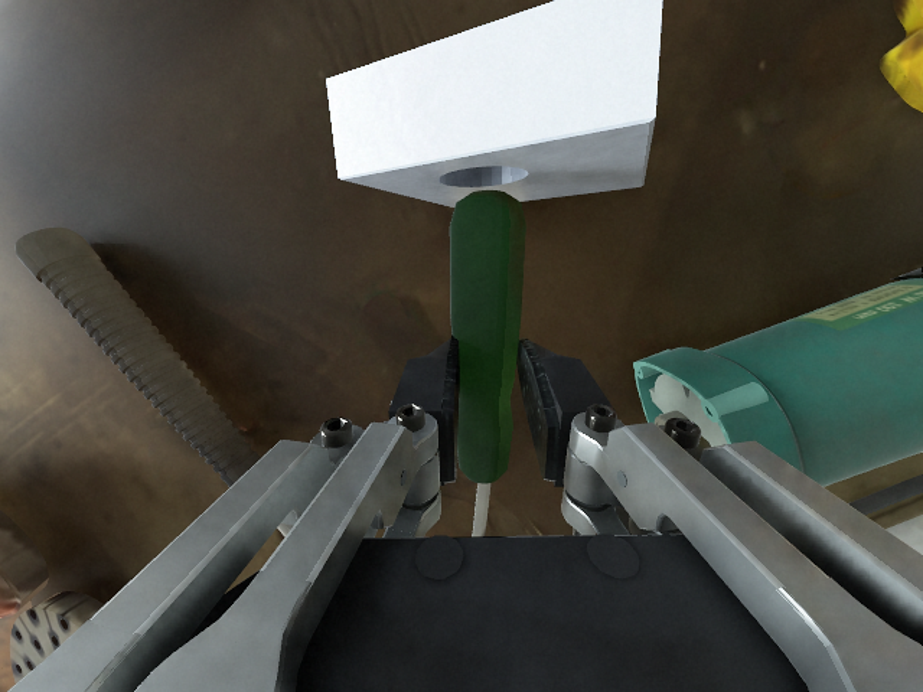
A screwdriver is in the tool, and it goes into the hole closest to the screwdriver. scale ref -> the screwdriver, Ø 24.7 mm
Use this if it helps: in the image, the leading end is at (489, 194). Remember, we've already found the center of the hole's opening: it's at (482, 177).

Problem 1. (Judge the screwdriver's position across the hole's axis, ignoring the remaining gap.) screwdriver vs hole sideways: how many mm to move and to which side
1.9 mm, left
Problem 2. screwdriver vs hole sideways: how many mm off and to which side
1.9 mm, right
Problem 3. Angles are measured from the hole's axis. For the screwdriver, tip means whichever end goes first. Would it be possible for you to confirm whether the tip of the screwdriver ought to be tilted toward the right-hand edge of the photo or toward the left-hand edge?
It ought to be tilted toward the left-hand edge.
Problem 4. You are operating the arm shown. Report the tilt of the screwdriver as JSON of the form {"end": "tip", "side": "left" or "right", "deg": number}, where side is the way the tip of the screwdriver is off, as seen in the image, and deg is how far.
{"end": "tip", "side": "right", "deg": 5}
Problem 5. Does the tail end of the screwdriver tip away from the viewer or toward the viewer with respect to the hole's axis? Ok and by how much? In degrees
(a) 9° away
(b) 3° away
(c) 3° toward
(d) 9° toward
c
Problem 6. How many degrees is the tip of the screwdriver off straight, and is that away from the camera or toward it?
3°, away from the camera
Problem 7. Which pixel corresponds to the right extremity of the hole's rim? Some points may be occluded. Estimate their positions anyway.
(528, 174)
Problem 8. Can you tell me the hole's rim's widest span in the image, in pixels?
91
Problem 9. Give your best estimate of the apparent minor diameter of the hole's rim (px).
20
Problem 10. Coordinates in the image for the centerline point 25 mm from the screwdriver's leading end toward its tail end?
(486, 273)
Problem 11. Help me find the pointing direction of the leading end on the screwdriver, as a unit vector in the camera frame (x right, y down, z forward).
[0.03, -0.98, -0.18]
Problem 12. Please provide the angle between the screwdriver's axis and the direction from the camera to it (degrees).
78
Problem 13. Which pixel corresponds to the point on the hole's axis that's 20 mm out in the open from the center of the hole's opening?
(485, 243)
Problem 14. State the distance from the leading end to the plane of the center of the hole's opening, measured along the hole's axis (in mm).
4.8
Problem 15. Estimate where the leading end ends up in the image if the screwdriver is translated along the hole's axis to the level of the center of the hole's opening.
(488, 177)
